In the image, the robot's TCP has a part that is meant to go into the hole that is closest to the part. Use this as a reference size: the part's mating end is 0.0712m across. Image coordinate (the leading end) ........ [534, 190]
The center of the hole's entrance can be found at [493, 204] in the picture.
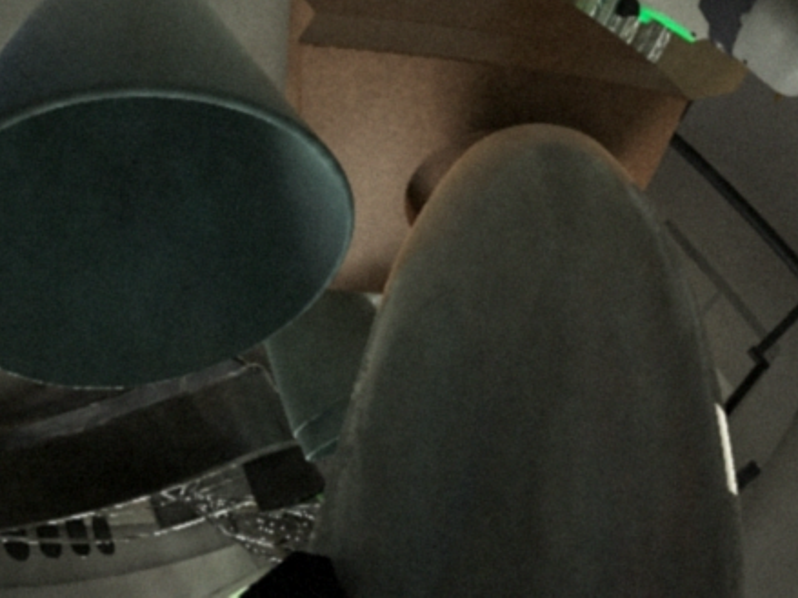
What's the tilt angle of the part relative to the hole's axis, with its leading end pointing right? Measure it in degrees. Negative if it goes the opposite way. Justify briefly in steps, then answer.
Leading end at [534, 190]
50 mm back along its center line: [537, 310]
If it were straight, that would be at [568, 302]
The difference has a component of 32.4 px left
At about 3.45 px/mm, that's 32.4 / 3.45 = 9.4 mm
Its tail end leans asin(9.4 / 50) = 11° that way, so its leading end points right
So: 11

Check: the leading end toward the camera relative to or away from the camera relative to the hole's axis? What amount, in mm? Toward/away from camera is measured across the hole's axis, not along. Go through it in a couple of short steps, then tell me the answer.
Leading end at [534, 190], hole at [493, 204]
Gap along the axis ≈ 11.4 mm
Pushed straight in, it lands at [528, 170]
Its miss has a component of 23.0 px toward the camera
Scale that way ≈ 1.89 px/mm
Offset = 23.0 / 1.89 = 12.2 mm
So: 12.2 mm toward

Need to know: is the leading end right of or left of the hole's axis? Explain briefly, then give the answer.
Leading end at [534, 190], hole at [493, 204]
Gap along the axis ≈ 11.4 mm
Pushed straight in, it lands at [528, 170]
Its miss has a component of 42.6 px right
Scale that way ≈ 2.53 px/mm
Offset = 42.6 / 2.53 = 16.8 mm
So: Right

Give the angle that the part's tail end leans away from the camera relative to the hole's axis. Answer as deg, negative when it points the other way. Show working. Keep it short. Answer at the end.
If it were straight, the part would be seen about 43° from end-on
It's seen about 45° from end-on
Its tail end leans 45 - 43 = 2° away from the camera, so its leading end points toward the camera
So: 2
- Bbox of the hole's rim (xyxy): [404, 129, 578, 261]
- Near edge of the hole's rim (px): [471, 133]
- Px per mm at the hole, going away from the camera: 1.8
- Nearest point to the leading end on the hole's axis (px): [497, 223]
